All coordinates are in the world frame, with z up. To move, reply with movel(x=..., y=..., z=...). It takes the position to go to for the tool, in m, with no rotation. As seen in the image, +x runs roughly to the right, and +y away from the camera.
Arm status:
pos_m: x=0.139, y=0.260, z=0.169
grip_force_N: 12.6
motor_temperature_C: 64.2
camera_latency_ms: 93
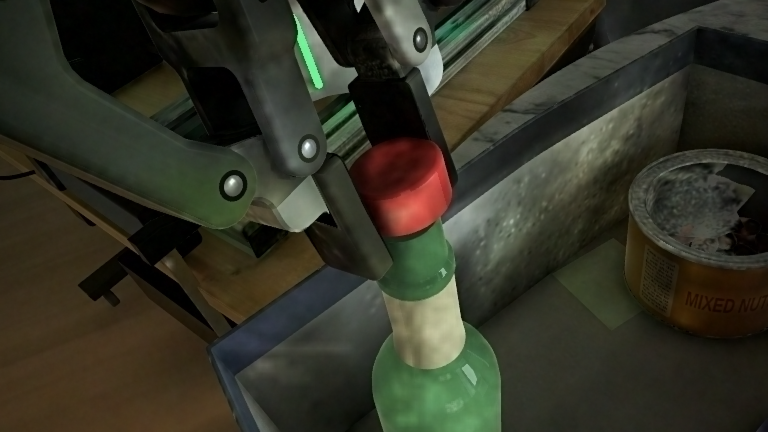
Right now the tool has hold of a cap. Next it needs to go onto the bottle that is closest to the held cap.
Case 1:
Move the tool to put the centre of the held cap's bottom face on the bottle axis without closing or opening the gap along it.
movel(x=0.137, y=0.260, z=0.169)
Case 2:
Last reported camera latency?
93 ms
